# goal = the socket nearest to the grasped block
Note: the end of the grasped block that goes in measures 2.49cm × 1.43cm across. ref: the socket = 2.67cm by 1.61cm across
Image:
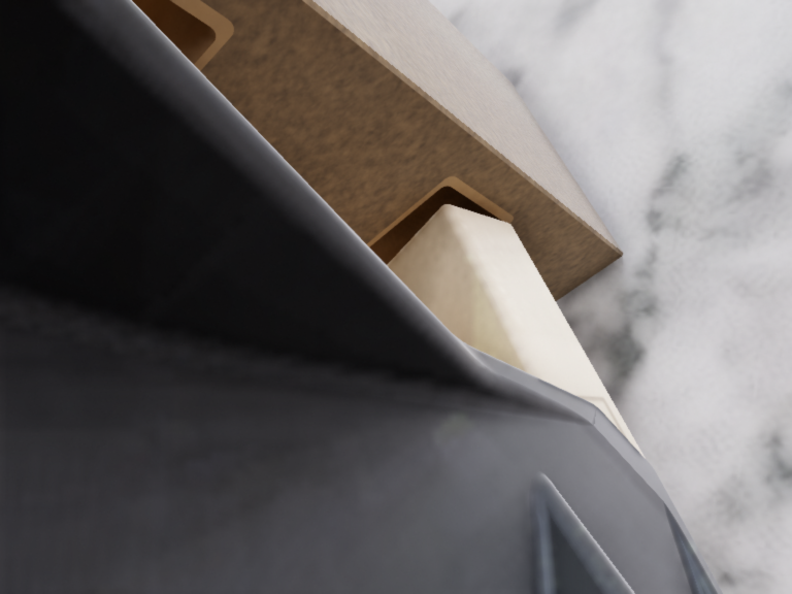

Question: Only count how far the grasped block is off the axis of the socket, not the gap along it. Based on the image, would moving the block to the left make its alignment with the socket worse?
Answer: No
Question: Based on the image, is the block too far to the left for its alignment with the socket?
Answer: No
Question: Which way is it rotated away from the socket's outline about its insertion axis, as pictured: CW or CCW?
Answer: CCW
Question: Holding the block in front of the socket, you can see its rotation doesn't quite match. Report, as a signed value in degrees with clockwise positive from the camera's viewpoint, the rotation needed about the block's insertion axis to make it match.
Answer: +11 degrees
